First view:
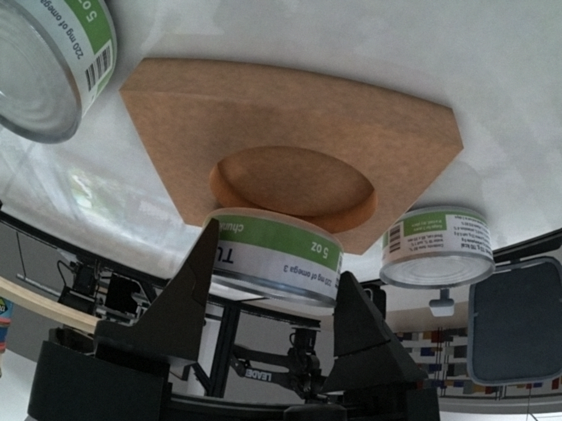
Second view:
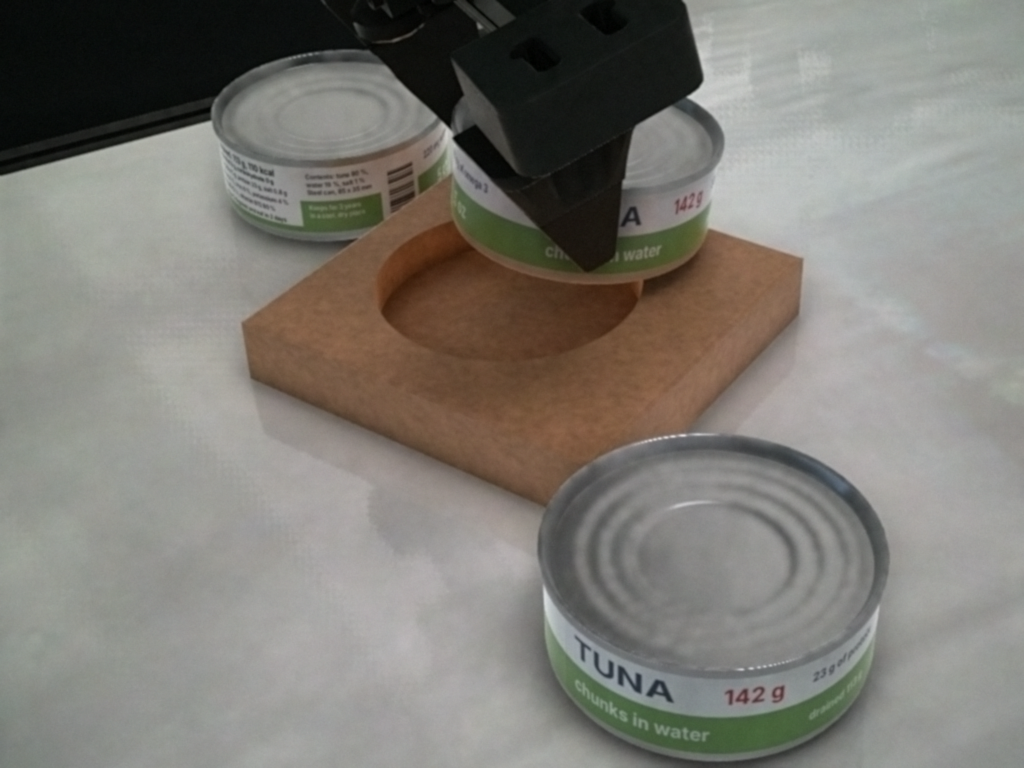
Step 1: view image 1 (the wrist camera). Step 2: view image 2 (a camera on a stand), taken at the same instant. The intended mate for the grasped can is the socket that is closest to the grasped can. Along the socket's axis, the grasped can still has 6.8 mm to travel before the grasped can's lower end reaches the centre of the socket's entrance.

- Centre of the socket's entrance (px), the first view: (291, 201)
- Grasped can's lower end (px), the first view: (274, 234)
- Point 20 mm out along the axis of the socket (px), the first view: (285, 237)
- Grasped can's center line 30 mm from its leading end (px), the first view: (262, 283)
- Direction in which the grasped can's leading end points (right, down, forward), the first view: [0.22, -0.91, 0.35]
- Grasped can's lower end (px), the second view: (578, 223)
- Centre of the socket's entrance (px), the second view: (508, 281)
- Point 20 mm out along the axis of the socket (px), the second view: (505, 227)
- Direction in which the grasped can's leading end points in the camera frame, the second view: [-0.07, 0.83, 0.56]
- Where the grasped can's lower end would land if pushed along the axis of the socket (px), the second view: (578, 241)
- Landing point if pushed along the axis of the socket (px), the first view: (276, 224)

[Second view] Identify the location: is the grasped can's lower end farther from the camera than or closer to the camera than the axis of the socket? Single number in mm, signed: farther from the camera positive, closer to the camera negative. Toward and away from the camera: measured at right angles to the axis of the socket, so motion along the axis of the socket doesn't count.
22

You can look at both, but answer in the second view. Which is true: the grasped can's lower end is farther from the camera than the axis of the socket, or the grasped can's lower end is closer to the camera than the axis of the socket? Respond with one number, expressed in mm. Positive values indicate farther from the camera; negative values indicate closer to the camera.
22

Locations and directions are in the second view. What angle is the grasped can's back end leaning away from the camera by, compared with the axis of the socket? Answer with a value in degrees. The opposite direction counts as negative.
3.2
